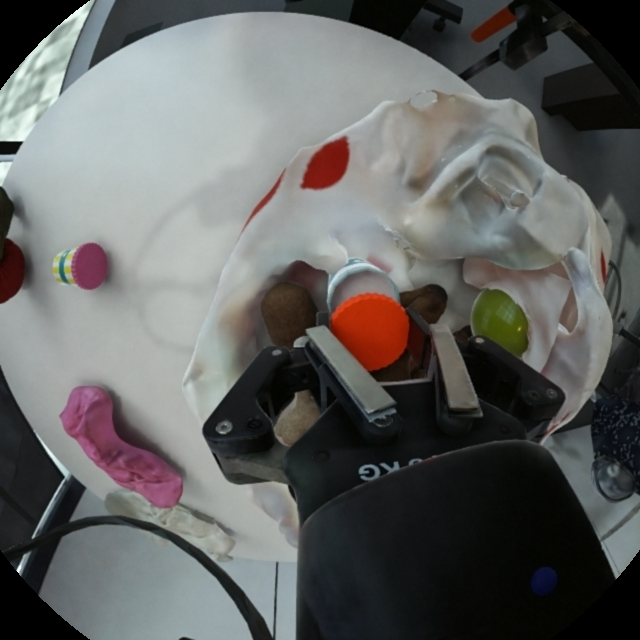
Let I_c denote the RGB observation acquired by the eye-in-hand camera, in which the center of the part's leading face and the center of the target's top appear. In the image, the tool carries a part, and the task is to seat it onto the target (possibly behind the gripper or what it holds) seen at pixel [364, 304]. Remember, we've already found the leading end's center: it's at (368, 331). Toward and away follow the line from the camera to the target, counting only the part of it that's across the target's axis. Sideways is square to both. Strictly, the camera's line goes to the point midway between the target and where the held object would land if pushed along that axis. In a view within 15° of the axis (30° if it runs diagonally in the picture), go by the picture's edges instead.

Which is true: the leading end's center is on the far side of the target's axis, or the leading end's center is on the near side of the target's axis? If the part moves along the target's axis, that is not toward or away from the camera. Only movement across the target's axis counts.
Far side

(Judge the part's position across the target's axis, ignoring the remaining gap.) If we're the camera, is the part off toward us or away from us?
away from us

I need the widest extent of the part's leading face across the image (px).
83 px

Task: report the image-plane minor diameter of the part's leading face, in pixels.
72 px

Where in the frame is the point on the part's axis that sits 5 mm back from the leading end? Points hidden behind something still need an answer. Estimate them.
(369, 335)

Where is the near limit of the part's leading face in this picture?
(351, 295)

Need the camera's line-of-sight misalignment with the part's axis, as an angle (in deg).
30°

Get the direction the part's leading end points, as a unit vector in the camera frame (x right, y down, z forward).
[-0.02, -0.43, 0.90]

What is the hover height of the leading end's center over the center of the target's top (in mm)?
4.2 mm

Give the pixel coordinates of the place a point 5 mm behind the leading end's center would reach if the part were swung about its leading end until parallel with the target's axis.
(369, 334)

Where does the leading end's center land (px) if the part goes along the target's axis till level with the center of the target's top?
(367, 328)
